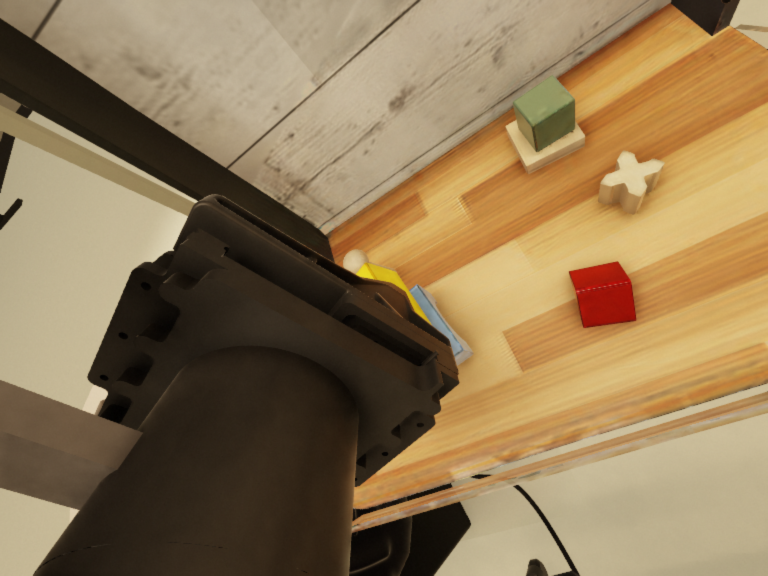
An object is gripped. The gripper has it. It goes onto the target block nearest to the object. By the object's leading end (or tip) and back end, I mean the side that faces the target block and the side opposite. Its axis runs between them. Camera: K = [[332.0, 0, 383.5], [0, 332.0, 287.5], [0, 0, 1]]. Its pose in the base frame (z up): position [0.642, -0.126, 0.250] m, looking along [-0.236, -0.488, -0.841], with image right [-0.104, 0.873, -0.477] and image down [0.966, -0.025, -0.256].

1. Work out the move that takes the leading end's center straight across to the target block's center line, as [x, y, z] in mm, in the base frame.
[-0.2, -0.4, 0.0]
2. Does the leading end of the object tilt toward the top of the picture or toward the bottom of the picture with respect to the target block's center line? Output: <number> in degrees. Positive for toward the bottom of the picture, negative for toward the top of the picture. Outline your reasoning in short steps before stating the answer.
Leading end at [403, 319]
10 mm back along its center line: [393, 317]
If it were straight, that would be at [396, 316]
The difference has a component of 2.3 px toward the bottom of the picture
At about 1.64 px/mm, that's 2.3 / 1.64 = 1.4 mm
Its back end leans asin(1.4 / 10) = 8° that way, so its leading end points toward the top of the picture
Answer: -8
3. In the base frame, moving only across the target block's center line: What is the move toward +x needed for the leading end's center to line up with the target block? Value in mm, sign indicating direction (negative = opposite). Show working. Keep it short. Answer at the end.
Move toward the bottom of the picture ≈ 0.0 mm, along [0.95, -0.33, 0.00]
Move further from the camera ≈ 0.5 mm, along [-0.33, -0.95, 0.00]
x: 0.0 × 0.95 + 0.5 × -0.33 = -0.2 mm
Answer: -0.2
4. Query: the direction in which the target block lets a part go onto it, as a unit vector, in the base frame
[0.00, 0.00, -1.00]
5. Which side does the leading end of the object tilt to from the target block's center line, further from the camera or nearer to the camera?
nearer
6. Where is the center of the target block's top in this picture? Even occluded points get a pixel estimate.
[422, 327]
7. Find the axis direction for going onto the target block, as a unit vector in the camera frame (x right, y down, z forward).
[0.48, 0.26, 0.84]
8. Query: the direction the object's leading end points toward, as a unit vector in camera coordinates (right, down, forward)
[0.67, 0.18, 0.72]
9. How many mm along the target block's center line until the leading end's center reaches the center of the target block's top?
32.7 mm
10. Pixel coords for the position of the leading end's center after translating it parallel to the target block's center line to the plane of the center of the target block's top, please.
[423, 327]
